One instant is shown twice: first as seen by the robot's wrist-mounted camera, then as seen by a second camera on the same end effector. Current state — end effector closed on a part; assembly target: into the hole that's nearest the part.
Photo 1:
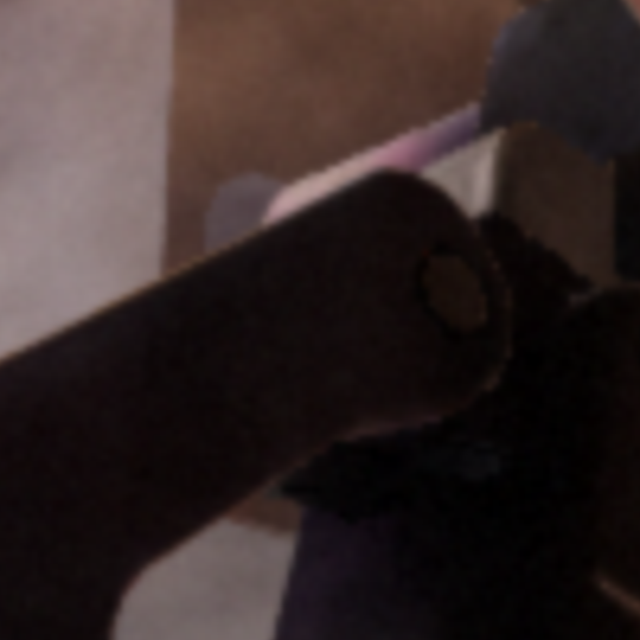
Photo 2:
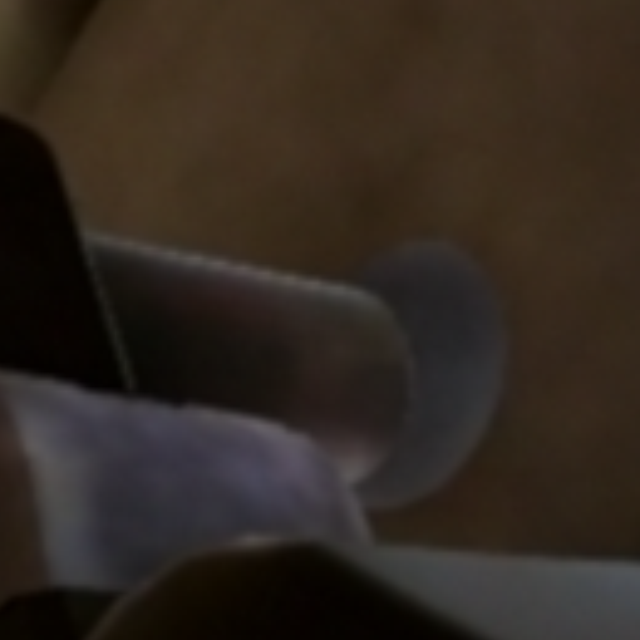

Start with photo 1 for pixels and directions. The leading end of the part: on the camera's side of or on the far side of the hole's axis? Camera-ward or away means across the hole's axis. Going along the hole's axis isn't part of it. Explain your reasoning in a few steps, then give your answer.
Photo 1: leading end at (316,254), hole at (283,267)
Photo 2: leading end at (338,389), hole at (398,373)
Let g be the gap along the axis, d the offset away from photo 1's camera, and s the offset downward in photo 1
s ≈ 0.4 mm
In photo 1 it looks 3.4 mm out along the axis: 0.77 g + 0.64 d = 3.4
In photo 2 it looks 2.2 mm across the axis (down is positive): -0.97 d - 0.25 s = 2.2
Solving: g = 6.4 mm, d = -2.4 mm
So: camera's side

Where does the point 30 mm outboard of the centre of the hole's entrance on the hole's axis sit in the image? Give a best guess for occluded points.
(509,144)

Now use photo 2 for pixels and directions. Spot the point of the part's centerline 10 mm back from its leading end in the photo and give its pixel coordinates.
(239,376)

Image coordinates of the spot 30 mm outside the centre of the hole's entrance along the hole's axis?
(69,280)

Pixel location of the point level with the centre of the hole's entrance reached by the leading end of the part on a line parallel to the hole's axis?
(398,404)

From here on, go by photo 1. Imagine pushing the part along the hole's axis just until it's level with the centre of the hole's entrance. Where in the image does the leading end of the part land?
(272,278)
